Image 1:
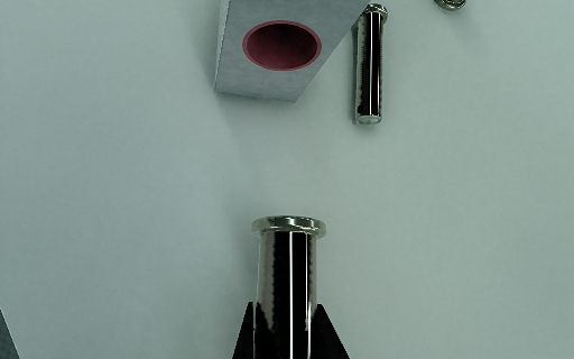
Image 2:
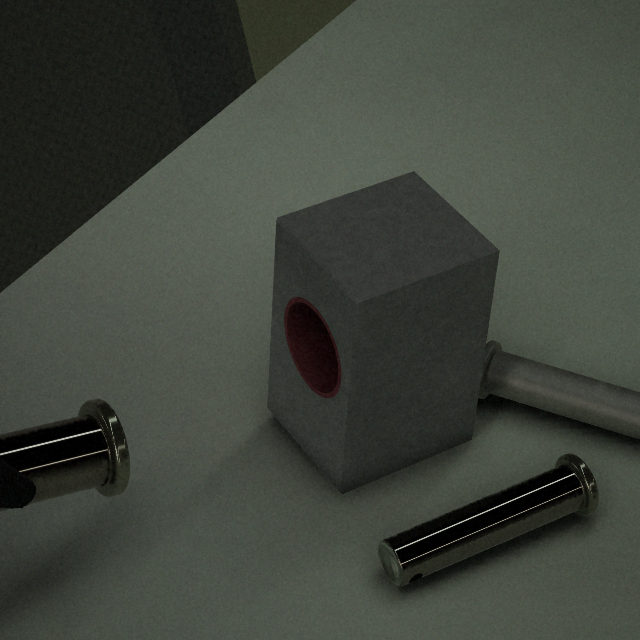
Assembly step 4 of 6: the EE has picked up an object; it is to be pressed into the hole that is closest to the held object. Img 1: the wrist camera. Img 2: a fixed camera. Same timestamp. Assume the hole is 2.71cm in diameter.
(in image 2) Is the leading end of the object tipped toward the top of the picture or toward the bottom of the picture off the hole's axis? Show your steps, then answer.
Leading end at x=110, y=446
20 mm back along its center line: x=40, y=463
If it were straight, that would be at x=42, y=472
The difference has a component of 9.1 px toward the top of the picture
At about 3.82 px/mm, that's 9.1 / 3.82 = 2.4 mm
Its back end leans asin(2.4 / 20) = 7° that way, so its leading end points toward the bottom of the picture
Answer: Down
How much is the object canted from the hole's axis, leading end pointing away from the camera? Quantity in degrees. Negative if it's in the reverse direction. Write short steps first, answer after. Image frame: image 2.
If it were straight, the object would be seen about 71° from end-on
It's seen about 69° from end-on
Its back end leans 71 - 69 = 2° nearer to the camera, so its leading end points further from the camera
Answer: 2
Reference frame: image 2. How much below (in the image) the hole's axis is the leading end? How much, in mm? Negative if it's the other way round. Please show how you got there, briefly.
Leading end at x=110, y=446, hole at x=312, y=347
Gap along the axis ≈ 66.3 mm
Pushed straight in, it lands at x=319, y=365
Its miss has a component of 19.5 px toward the bottom of the picture
Scale that way ≈ 3.54 px/mm
Offset = 19.5 / 3.54 = 5.5 mm
Answer: 5.5
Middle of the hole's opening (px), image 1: x=282, y=48
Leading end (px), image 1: x=288, y=223
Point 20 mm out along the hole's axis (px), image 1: x=281, y=96
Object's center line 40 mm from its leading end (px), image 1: x=285, y=352
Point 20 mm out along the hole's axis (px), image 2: x=251, y=370
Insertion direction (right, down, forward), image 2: [0.84, -0.31, 0.43]
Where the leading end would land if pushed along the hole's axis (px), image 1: x=290, y=56
